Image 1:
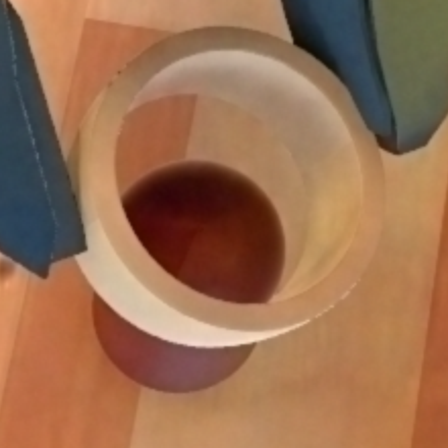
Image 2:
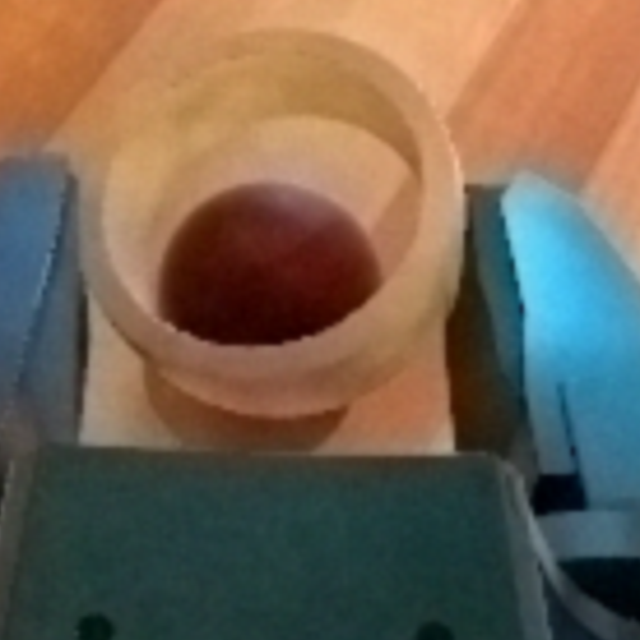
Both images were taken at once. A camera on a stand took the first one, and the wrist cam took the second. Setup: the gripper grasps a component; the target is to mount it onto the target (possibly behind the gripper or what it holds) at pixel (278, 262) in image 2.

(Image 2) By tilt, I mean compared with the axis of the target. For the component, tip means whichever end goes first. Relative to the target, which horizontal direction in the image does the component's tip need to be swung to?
Left
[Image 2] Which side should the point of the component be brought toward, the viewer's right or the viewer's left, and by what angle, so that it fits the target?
The viewer's left, 17°
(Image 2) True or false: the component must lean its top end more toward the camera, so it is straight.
True
